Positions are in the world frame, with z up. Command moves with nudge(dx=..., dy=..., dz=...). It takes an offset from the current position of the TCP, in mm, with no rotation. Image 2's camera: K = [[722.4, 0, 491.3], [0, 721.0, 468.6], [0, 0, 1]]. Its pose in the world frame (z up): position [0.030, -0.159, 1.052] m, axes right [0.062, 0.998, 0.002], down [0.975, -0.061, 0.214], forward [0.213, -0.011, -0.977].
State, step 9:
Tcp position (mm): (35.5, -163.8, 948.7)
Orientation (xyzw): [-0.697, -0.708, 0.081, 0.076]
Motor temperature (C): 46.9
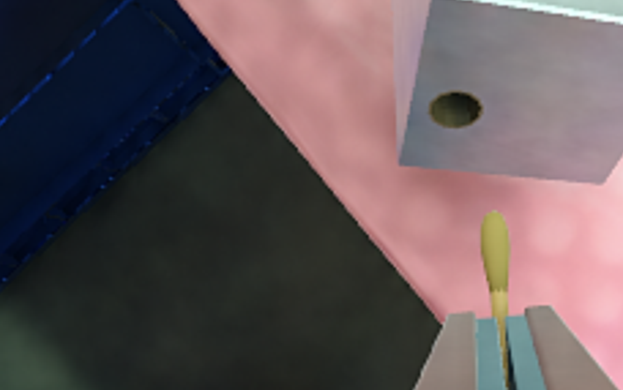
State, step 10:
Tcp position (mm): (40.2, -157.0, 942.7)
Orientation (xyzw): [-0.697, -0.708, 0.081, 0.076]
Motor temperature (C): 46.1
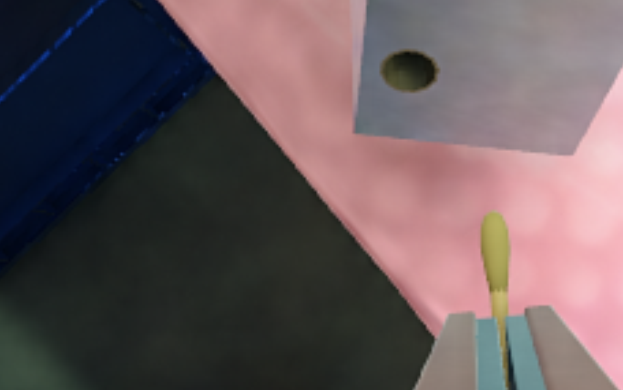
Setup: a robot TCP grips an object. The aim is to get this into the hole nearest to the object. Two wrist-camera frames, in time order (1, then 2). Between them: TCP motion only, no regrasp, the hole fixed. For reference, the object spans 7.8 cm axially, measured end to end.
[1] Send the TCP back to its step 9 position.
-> nudge(dx=-4.7, dy=-6.8, dz=6.0)
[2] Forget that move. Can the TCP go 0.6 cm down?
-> nudge(dx=0.0, dy=0.0, dz=-6.0)
